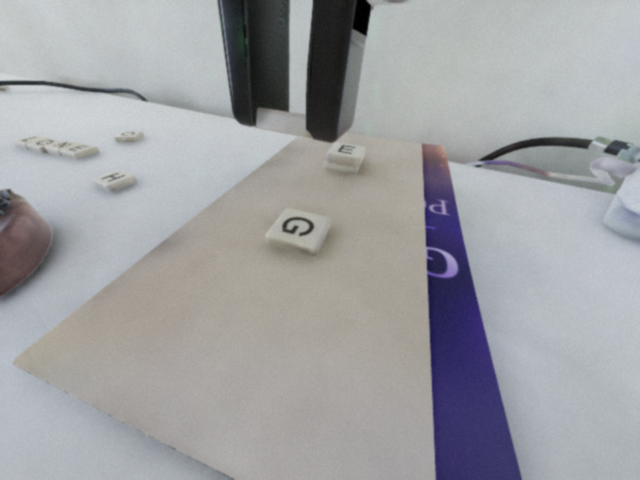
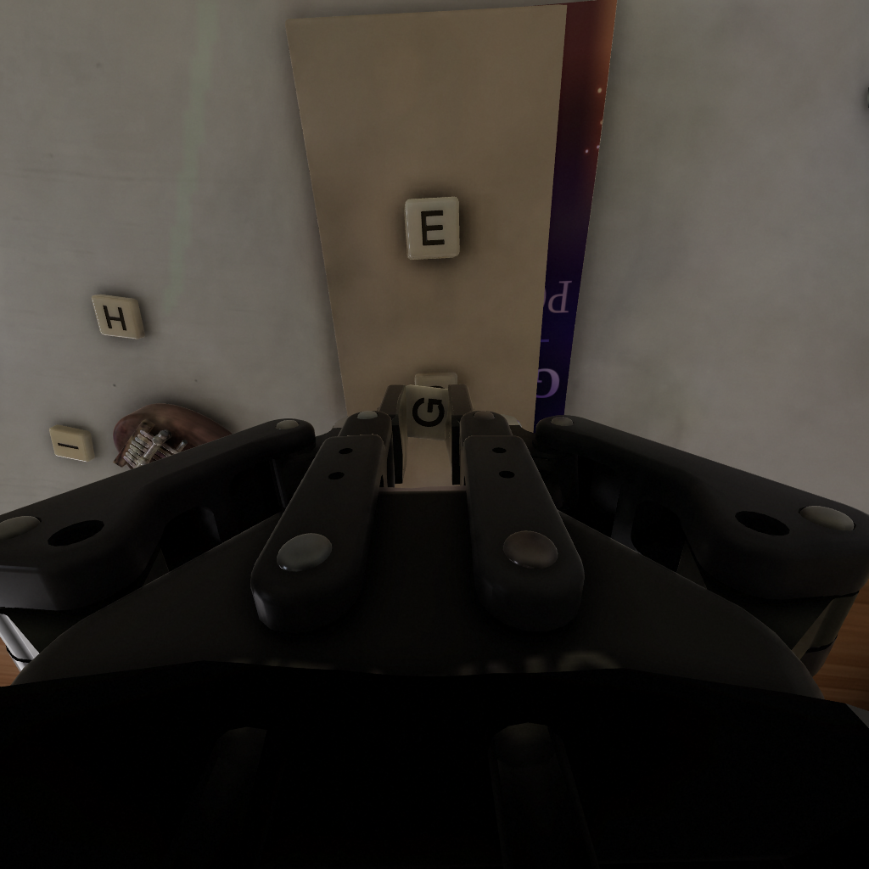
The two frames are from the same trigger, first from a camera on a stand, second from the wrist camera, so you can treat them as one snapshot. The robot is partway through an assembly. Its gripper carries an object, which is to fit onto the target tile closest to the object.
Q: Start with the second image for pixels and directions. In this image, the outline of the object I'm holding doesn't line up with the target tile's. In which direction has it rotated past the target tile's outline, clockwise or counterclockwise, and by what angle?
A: Clockwise, 8°.
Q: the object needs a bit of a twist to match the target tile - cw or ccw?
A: ccw
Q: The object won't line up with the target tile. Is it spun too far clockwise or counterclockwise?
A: It's spun 8° too far clockwise.
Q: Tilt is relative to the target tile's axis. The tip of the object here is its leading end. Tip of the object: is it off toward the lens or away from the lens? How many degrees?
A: Away from the lens, 19°
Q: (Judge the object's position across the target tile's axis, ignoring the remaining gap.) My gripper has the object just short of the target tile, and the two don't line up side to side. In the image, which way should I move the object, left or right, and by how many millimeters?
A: Right, 2.8 mm
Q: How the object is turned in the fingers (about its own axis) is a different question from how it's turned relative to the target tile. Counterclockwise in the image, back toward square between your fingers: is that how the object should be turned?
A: Yes
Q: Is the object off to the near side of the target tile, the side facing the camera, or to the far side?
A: near
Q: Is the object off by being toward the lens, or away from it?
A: Toward the lens, 4.6 mm.
